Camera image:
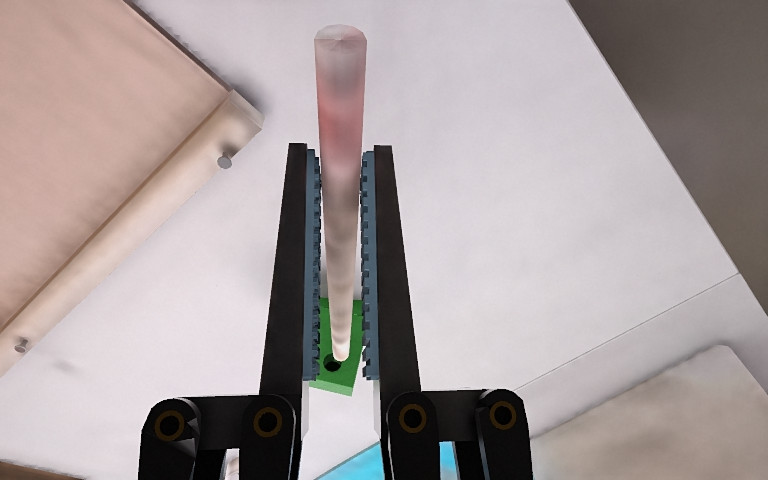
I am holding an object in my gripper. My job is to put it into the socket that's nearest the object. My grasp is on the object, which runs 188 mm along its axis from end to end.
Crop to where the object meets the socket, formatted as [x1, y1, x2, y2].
[270, 310, 370, 410]
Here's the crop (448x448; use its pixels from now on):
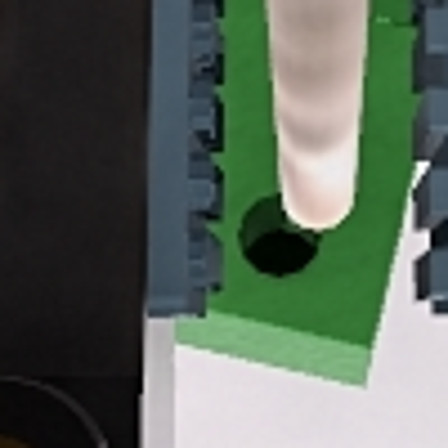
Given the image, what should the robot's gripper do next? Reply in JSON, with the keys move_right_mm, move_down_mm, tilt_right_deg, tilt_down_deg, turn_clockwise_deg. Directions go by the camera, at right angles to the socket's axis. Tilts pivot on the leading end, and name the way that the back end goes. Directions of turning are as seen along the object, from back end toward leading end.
{"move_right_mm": -4.8, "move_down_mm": -2.7, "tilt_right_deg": 1, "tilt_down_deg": 6, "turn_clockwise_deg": 0}
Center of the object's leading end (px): (318, 194)
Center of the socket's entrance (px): (279, 234)
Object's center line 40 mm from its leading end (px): (317, 58)
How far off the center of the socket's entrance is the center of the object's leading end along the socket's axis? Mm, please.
Can't tell exactly when looking along the axis: roughly 20 to 51 mm. A look from the side would settle it.
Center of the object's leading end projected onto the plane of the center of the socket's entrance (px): (315, 256)
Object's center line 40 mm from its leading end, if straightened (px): (322, 100)
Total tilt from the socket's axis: 6.5°
